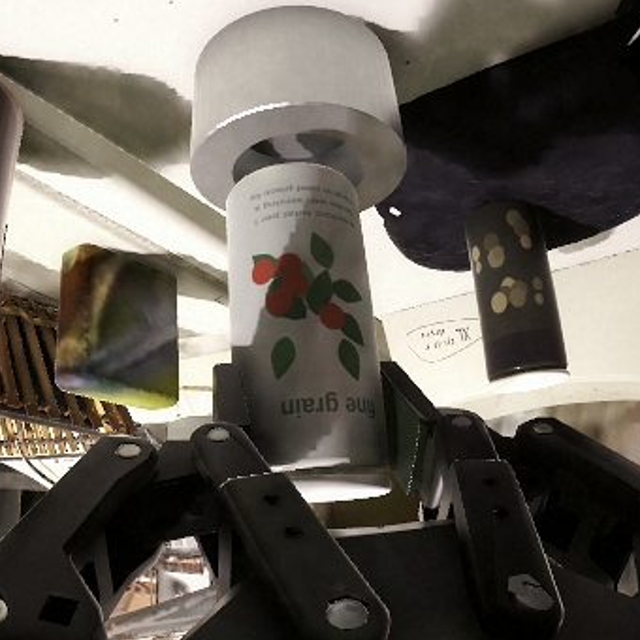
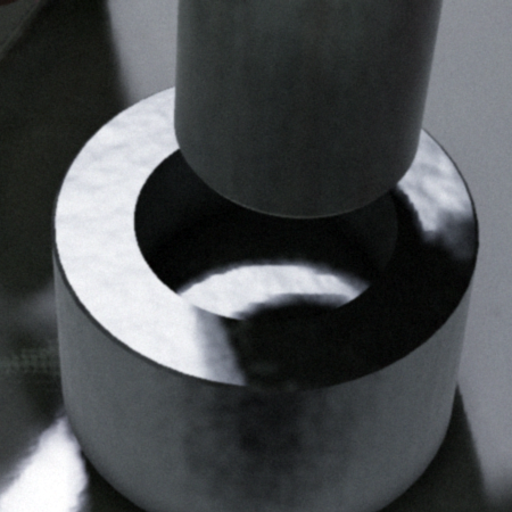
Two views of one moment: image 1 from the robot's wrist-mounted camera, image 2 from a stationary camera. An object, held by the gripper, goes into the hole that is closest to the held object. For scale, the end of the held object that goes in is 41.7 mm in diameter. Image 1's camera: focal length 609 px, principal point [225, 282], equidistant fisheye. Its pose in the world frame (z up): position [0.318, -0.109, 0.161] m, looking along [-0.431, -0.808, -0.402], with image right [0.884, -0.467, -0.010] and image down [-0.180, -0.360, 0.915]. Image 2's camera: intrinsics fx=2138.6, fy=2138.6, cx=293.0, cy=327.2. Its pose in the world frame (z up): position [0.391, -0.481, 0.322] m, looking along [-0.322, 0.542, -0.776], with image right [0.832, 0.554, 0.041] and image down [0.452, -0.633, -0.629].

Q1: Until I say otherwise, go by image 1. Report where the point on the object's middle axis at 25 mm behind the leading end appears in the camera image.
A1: [296, 268]
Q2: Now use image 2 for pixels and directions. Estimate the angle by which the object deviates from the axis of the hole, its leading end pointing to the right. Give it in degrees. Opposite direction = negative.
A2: -1.1
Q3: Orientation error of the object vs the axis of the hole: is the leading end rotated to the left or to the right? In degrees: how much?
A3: 1.1° left
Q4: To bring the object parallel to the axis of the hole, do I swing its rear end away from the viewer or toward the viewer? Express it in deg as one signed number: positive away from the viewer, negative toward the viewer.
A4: 0.7
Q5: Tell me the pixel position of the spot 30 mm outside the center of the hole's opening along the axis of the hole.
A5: [271, 96]
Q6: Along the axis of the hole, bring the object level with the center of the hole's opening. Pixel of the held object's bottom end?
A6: [293, 190]
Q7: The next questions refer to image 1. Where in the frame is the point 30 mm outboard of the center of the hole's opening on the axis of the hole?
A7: [303, 252]
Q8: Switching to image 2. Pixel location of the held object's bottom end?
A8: [297, 133]
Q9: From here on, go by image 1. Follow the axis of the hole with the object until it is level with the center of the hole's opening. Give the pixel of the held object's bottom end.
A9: [289, 160]
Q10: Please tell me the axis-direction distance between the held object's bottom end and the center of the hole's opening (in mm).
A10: 14.2
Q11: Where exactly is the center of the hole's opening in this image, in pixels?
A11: [299, 173]
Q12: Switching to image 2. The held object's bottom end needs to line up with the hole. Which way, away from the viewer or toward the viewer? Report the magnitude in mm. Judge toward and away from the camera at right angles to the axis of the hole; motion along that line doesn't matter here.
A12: 7.3 mm toward
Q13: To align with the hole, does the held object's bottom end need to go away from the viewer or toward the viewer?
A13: toward
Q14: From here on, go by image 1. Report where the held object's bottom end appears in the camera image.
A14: [291, 197]
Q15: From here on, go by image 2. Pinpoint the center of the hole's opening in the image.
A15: [265, 220]
